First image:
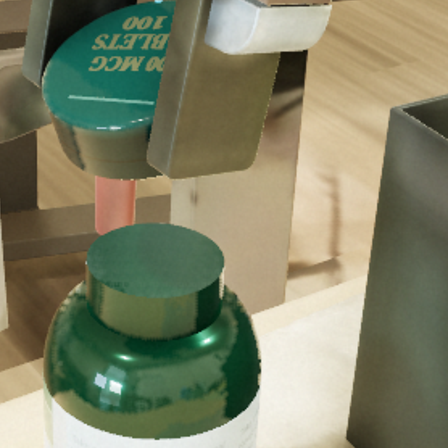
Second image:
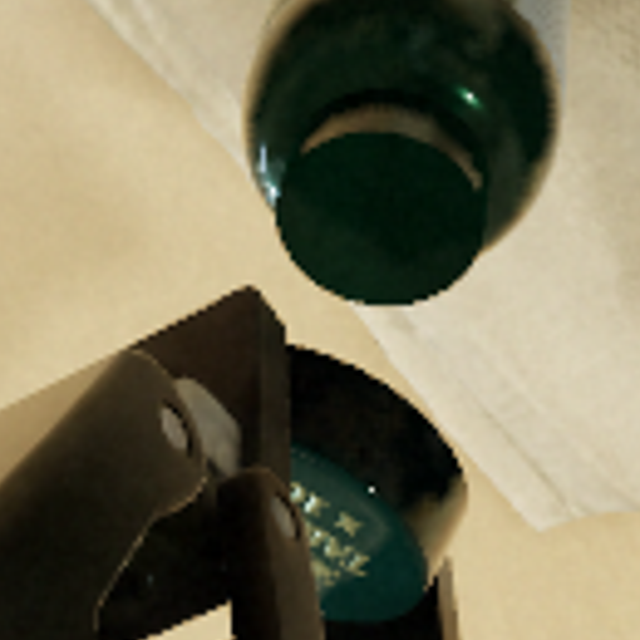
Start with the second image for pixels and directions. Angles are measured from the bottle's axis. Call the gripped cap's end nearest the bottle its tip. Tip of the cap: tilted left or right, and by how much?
Right by 15°
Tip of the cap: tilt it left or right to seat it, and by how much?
Left by 15°
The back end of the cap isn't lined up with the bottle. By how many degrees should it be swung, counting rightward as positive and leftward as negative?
+15°
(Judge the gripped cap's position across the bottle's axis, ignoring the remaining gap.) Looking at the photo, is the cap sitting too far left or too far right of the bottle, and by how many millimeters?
Too far left, 1 mm
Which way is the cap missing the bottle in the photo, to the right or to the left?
It's missing it to the left.
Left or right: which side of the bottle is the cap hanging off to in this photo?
left
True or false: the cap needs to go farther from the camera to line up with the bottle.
False
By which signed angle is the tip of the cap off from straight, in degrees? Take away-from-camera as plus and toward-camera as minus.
-13°
